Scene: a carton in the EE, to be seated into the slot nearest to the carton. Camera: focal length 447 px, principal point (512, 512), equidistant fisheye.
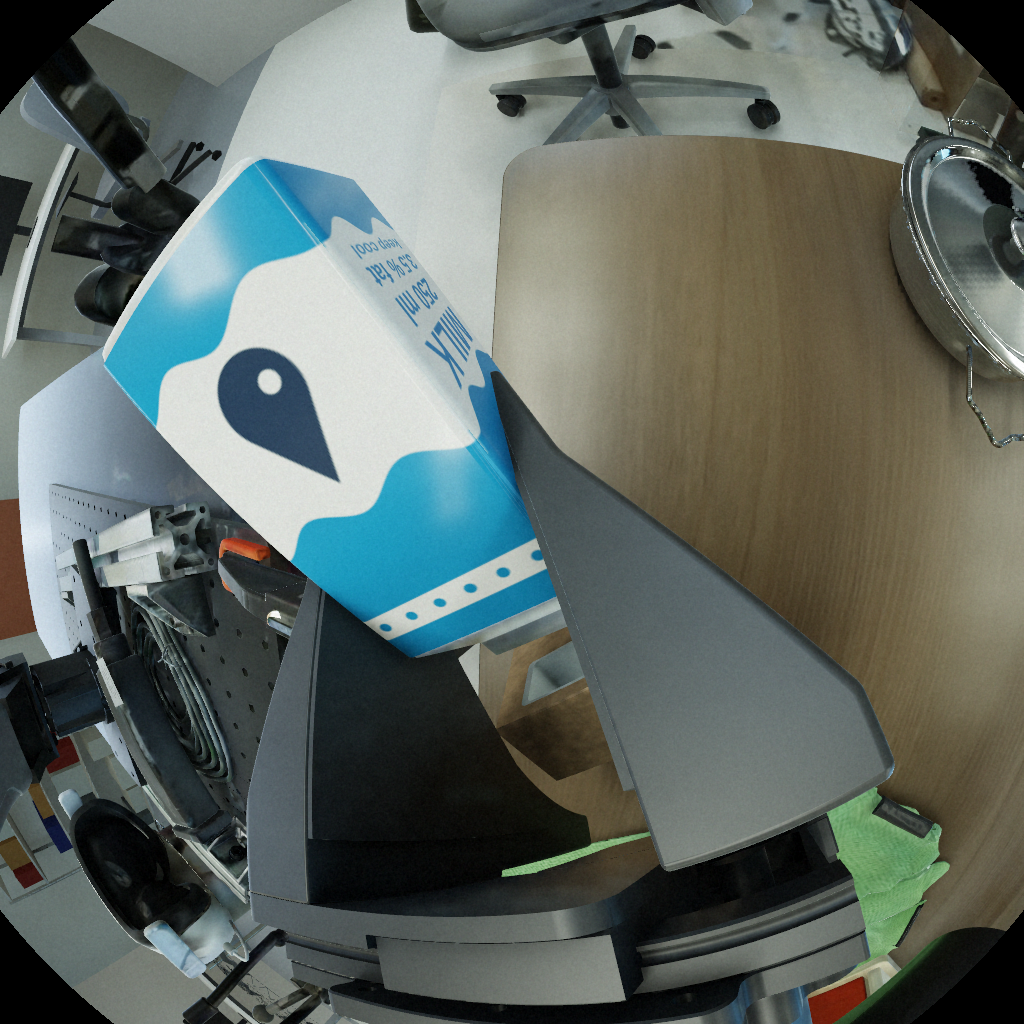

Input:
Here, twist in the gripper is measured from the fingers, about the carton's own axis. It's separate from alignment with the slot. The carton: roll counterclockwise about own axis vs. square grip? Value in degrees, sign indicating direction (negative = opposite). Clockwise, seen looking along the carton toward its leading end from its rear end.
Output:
-1
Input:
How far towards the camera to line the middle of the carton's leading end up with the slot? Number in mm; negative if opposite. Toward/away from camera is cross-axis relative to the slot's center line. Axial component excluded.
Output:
-6.2
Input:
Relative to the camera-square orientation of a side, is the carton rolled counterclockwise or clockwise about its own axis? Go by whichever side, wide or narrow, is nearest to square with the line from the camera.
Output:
Clockwise
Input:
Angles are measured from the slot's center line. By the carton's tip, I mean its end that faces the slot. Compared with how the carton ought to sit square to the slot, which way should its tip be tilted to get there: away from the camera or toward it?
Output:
Toward it
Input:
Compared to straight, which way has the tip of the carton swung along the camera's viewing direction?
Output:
Away from the camera
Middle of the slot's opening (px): (586, 652)
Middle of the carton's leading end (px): (561, 626)
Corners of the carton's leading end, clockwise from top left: (498, 648), (628, 590), (631, 600), (498, 658)
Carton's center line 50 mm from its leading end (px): (429, 484)
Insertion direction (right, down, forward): [0.64, 0.75, 0.20]
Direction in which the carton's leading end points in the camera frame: [0.55, 0.67, 0.51]
